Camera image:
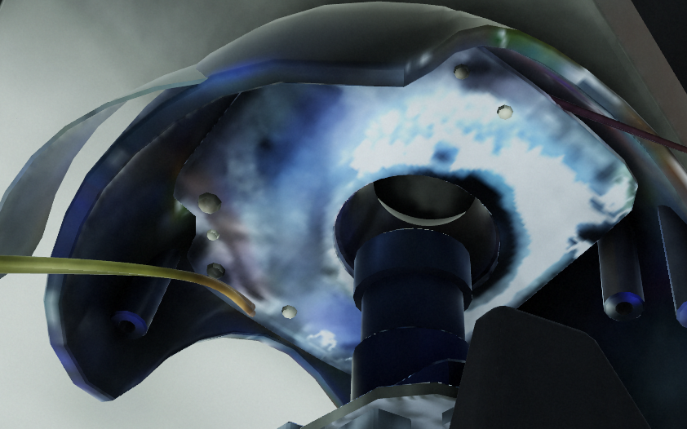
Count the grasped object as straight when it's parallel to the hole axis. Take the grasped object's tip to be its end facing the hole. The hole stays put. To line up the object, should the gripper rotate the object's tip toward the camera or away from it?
Rotate the tip 14.9° away from the camera.
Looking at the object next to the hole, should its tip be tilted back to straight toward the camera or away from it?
Its tip should be tilted back away from the camera.
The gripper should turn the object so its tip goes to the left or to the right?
So the tip goes to the right.
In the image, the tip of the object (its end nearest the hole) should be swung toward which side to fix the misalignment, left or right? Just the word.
right
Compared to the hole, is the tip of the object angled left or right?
Left.
